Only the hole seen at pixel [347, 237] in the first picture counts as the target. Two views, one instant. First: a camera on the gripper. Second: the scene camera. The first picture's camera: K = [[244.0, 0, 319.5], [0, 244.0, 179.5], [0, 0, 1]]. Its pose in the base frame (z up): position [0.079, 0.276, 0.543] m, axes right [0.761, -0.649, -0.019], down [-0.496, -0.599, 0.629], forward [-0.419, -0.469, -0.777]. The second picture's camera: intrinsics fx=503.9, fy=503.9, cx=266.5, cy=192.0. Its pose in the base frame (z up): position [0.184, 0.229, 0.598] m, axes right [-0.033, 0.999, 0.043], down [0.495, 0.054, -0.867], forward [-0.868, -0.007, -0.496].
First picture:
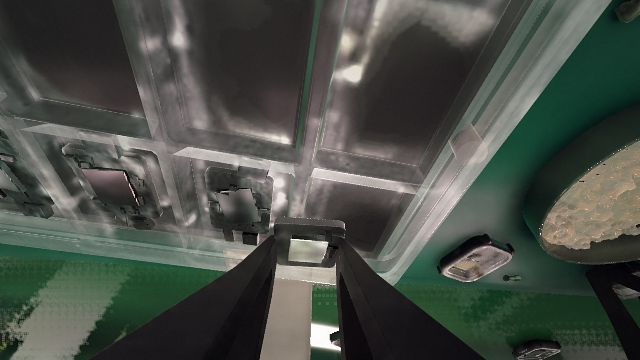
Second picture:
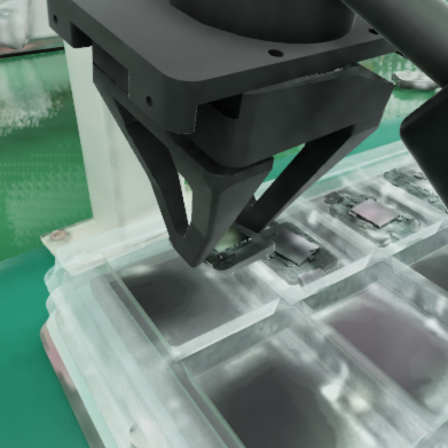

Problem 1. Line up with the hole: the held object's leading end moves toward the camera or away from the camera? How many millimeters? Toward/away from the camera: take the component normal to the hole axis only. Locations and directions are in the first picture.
away, 1.6 mm
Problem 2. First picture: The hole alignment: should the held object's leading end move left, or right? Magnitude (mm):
right, 18.3 mm
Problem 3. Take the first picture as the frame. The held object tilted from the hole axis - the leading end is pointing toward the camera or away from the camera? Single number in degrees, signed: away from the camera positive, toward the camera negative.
-7
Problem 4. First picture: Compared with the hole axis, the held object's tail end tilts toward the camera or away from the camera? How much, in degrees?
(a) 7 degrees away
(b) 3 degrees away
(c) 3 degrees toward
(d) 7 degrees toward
a
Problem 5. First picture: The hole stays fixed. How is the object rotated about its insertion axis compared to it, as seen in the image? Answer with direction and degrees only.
counterclockwise 6 degrees
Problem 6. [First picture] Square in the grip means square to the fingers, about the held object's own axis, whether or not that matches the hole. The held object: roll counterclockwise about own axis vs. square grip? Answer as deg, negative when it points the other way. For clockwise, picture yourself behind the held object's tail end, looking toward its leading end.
-1
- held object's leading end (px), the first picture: (307, 242)
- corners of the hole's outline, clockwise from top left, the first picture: (311, 177), (422, 196), (370, 277), (291, 267)
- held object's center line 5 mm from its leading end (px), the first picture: (307, 252)
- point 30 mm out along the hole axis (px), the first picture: (352, 301)
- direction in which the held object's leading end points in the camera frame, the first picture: [0.02, -0.72, 0.69]
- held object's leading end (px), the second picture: (221, 247)
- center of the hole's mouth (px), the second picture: (185, 273)
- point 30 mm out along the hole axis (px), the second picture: (182, 208)
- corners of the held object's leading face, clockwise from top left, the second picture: (166, 244), (221, 220), (278, 250), (221, 280)
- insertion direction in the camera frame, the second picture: [-0.04, 0.87, 0.50]
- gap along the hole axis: 4.0 mm
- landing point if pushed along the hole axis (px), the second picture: (221, 254)
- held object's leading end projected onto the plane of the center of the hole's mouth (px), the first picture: (308, 235)
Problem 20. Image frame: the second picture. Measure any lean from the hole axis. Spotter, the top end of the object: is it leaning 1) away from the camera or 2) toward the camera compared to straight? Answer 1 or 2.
1
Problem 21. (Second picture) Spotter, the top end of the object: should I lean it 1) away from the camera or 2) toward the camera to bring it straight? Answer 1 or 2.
2
